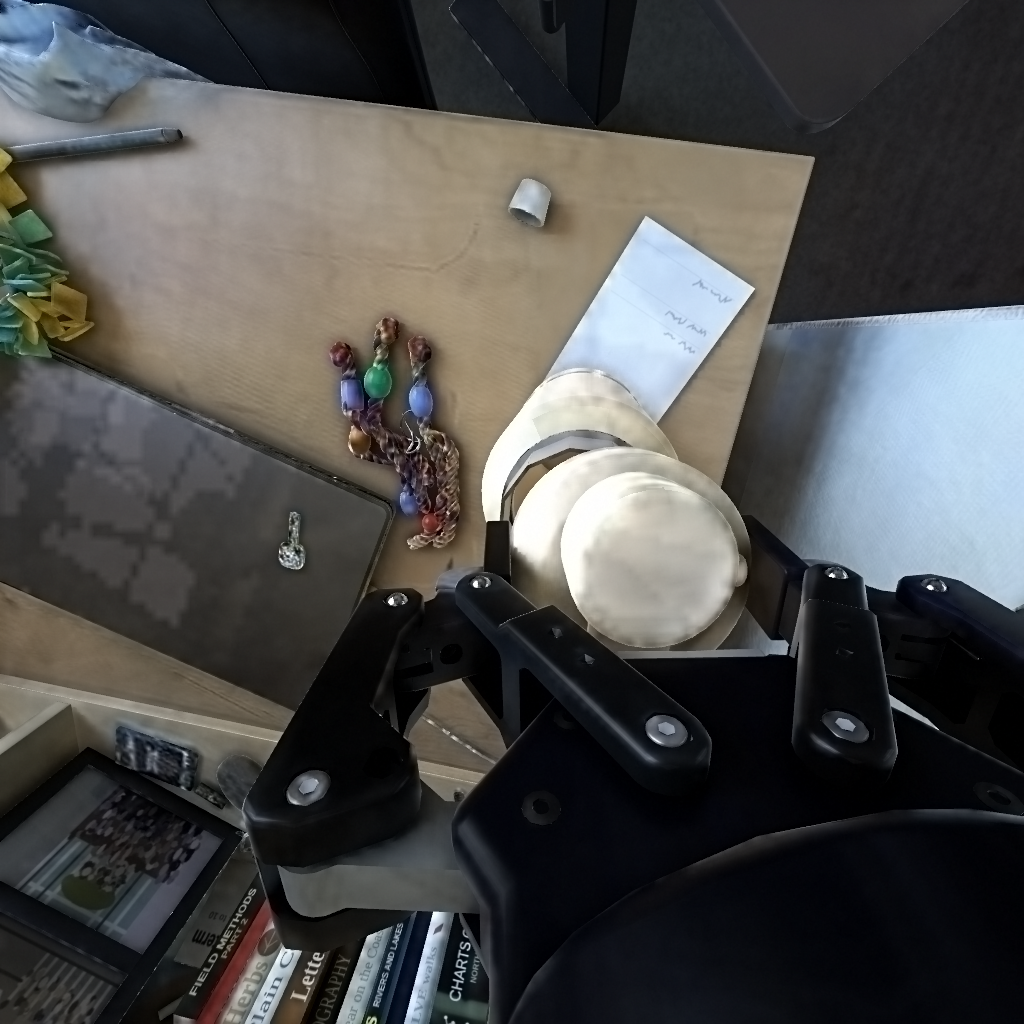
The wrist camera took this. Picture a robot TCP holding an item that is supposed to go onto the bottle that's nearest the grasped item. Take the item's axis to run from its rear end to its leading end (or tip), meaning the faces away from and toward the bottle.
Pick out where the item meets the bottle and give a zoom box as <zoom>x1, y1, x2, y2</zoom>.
<zoom>420, 340, 820, 740</zoom>
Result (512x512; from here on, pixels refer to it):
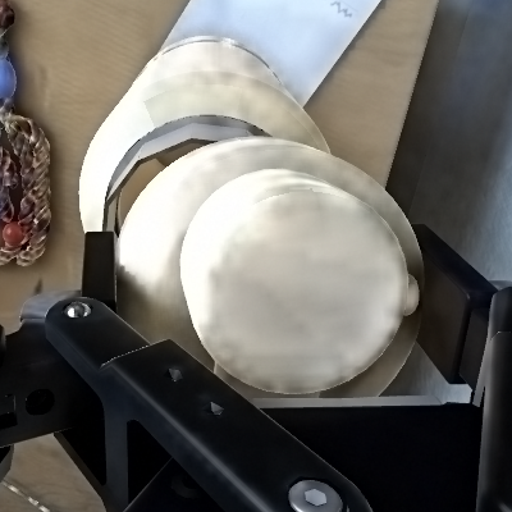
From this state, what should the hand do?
Tilt the item's rear end 7° left and 5° away from the camera, pivoting on its leading end. Shift the item 11.4 mm left. Then guide it straight on.
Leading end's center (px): (249, 272)
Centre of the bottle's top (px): (204, 244)
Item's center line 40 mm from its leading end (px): (287, 331)
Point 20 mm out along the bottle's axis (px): (205, 270)
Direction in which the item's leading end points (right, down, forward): [0.01, -0.22, 0.98]
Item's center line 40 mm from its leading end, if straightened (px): (263, 350)
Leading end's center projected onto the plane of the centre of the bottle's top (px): (244, 241)
